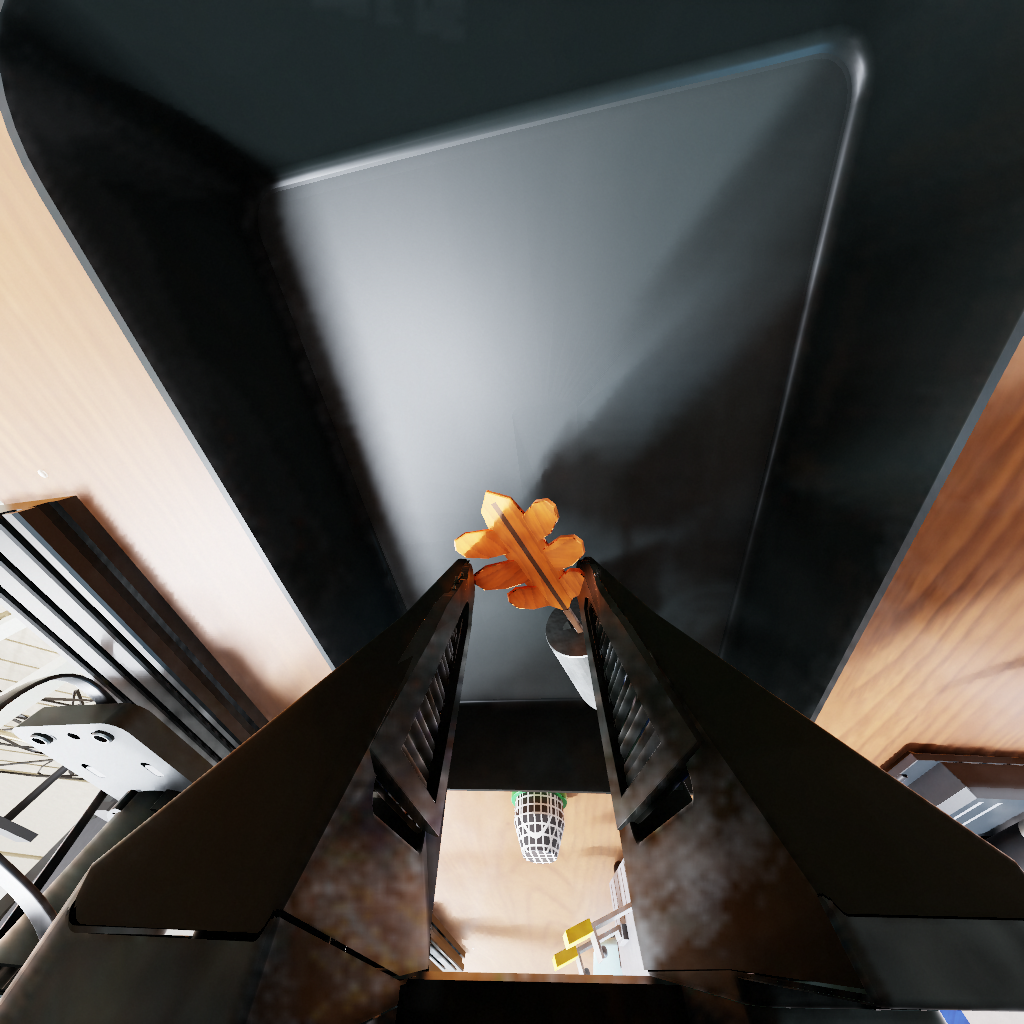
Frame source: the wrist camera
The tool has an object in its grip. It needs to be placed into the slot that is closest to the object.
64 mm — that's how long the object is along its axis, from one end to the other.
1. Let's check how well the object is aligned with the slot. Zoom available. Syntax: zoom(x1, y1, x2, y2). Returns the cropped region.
zoom(450, 500, 610, 660)
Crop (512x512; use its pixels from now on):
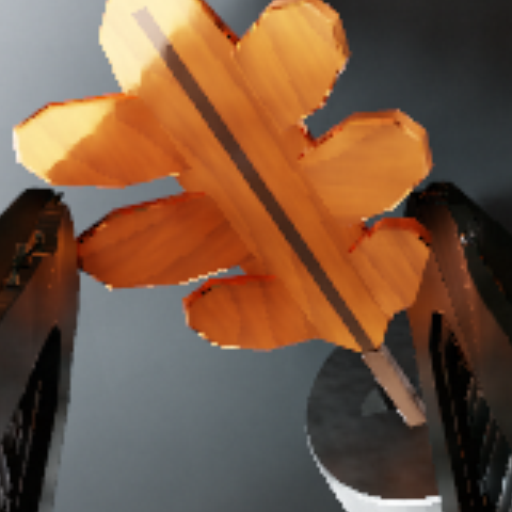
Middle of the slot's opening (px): (418, 389)
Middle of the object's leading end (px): (418, 418)
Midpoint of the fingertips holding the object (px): (254, 233)
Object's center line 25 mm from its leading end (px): (320, 273)
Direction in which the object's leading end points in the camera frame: [0.50, 0.76, 0.40]
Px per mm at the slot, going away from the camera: 6.5
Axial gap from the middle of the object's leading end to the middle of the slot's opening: 0.8 mm
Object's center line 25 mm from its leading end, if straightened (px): (332, 260)
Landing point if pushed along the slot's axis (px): (421, 422)
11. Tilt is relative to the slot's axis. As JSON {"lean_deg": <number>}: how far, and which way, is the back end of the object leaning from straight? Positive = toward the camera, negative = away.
{"lean_deg": 1.8}
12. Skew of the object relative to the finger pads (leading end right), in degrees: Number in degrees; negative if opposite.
29.3
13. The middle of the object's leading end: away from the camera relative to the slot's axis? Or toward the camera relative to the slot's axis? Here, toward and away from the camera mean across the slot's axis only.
Toward
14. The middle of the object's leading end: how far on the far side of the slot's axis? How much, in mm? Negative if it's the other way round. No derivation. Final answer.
-4.6
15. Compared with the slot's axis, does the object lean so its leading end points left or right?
Right
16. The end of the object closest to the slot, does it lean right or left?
It leans right.
